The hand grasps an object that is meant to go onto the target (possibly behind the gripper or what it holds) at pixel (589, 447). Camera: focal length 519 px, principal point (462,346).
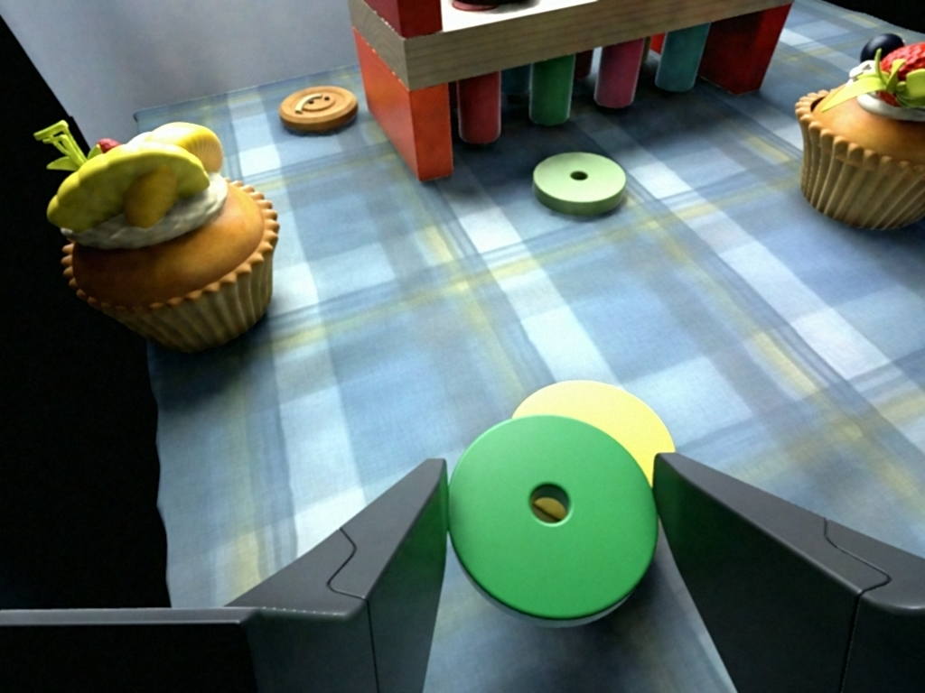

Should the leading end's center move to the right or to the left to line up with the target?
right
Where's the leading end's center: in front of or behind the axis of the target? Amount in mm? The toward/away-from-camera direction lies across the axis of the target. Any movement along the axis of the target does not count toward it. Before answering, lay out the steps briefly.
Leading end at (547,516), target at (589,447)
Gap along the axis ≈ 8.8 mm
Pushed straight on, it lands at (544,532)
Its miss has a component of 94.1 px toward the viewer
Scale that way ≈ 3.76 px/mm
Offset = 94.1 / 3.76 = 25.0 mm
So: 25.0 mm in front
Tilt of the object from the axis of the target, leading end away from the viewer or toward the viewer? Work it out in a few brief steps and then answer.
Leading end at (547,516)
10 mm back along its center line: (550,499)
If it were straight, that would be at (551,496)
The difference has a component of 2.2 px toward the viewer
At about 4.6 px/mm, that's 2.2 / 4.6 = 0.5 mm
Its rear end leans asin(0.5 / 10) = 3° that way, so its leading end points away from the viewer
So: away
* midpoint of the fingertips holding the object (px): (541,479)
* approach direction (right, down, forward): [0.05, 0.65, 0.76]
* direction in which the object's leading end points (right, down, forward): [0.06, 0.62, 0.79]
